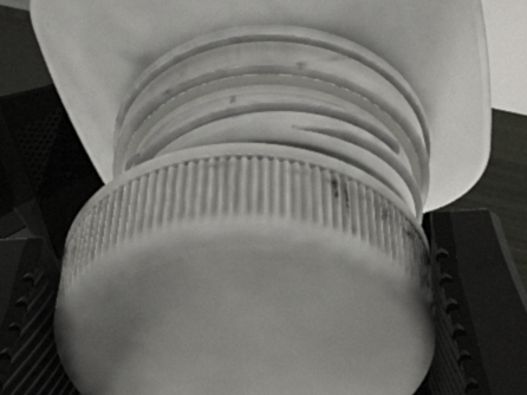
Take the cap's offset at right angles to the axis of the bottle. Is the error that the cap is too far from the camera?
No
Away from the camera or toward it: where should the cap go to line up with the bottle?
Away from it
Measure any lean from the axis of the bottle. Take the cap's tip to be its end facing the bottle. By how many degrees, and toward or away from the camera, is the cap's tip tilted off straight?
2 degrees, away from the camera.
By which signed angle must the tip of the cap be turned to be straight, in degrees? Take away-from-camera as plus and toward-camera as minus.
-2°
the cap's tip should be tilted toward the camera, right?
yes
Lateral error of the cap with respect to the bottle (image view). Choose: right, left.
Left
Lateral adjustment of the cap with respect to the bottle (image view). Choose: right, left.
Right
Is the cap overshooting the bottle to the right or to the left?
left
